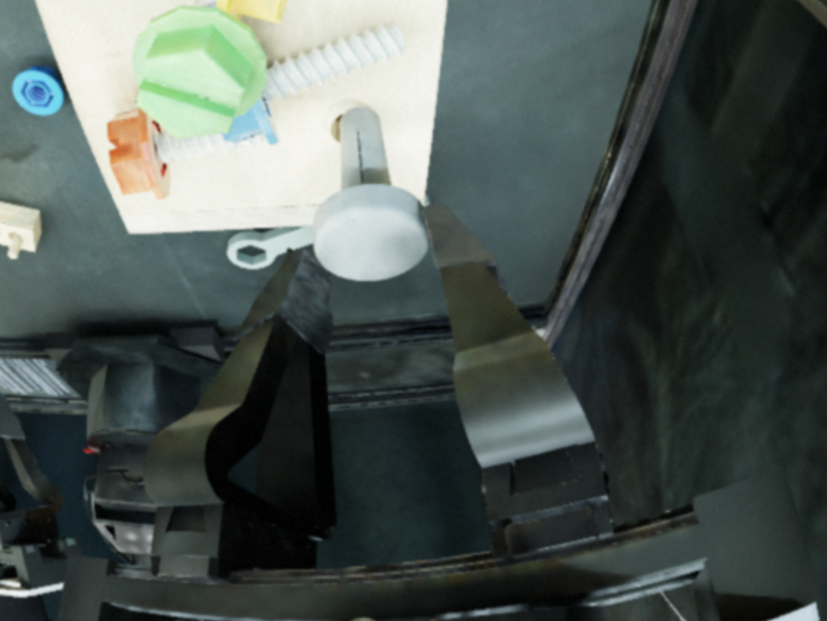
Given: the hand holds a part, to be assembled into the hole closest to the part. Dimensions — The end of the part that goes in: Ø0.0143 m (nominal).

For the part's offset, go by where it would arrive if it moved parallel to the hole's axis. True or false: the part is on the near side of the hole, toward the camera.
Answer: True
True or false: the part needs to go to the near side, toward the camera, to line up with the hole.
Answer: False
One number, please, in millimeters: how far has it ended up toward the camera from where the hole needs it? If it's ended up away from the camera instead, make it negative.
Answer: +3.3 mm
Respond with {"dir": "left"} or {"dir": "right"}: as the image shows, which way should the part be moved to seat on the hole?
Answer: {"dir": "left"}
